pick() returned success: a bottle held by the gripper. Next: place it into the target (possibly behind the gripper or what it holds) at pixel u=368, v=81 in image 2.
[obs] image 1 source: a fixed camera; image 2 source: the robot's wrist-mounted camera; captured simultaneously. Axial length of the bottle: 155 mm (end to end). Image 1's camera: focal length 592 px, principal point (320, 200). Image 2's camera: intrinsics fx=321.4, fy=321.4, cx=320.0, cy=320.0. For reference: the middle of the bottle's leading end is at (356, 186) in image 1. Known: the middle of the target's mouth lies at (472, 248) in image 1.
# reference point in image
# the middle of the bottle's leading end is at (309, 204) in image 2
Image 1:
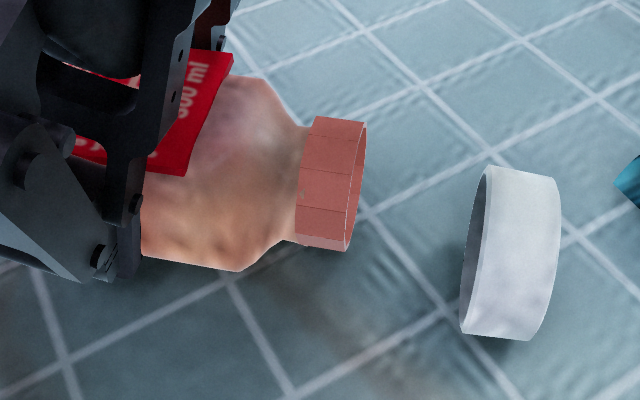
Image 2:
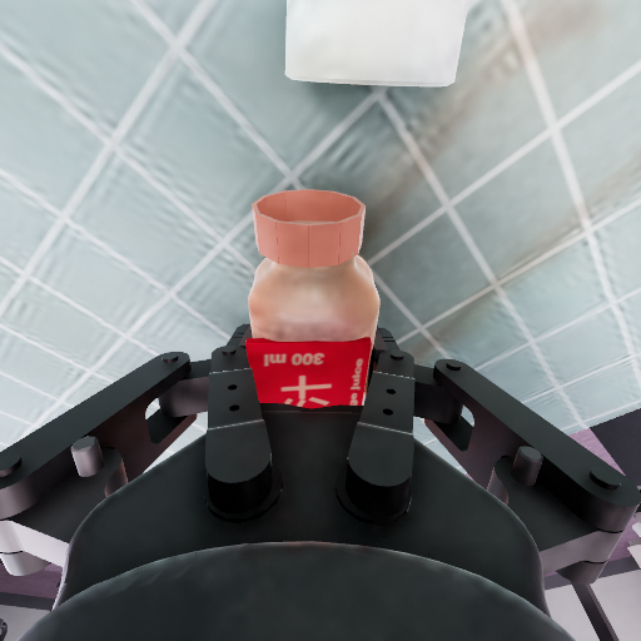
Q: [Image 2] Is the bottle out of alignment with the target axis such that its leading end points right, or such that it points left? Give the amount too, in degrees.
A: 0°
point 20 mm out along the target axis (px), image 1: (392, 235)
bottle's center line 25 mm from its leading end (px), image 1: (269, 173)
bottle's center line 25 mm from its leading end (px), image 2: (308, 273)
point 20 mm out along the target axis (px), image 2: (360, 166)
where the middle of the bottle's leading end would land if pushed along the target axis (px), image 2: (309, 79)
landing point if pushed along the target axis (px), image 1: (475, 204)

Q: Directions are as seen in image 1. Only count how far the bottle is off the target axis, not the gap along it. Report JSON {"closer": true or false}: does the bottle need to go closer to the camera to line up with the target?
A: {"closer": true}
